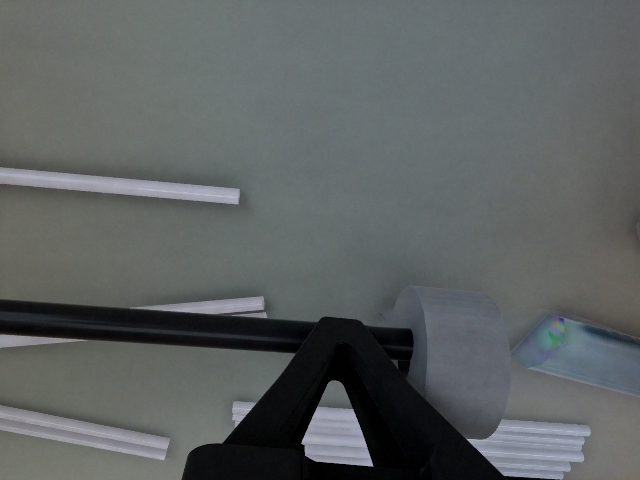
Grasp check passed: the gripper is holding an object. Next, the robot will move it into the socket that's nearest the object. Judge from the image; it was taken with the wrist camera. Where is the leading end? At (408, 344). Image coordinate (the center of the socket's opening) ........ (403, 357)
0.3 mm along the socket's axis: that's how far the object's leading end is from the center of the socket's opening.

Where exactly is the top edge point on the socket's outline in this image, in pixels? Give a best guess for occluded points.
(404, 334)
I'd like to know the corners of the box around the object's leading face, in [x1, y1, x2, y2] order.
[404, 328, 413, 360]
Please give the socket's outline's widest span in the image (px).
46 px
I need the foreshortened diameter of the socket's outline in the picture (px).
13 px
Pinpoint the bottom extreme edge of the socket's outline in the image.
(402, 380)
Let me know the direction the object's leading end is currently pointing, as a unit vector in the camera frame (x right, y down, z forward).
[0.99, 0.09, 0.10]
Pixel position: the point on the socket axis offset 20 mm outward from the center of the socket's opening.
(349, 352)
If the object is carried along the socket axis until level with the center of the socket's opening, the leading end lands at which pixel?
(409, 344)
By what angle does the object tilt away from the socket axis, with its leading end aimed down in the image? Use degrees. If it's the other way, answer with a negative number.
-1
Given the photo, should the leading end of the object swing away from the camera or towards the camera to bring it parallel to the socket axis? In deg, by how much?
0°
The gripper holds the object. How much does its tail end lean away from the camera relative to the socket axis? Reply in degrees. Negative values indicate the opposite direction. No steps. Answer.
0
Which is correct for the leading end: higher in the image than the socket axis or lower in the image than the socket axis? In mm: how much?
higher, 4.5 mm
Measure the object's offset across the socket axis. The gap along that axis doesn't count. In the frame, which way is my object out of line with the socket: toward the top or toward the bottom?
top
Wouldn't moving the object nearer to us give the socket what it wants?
No
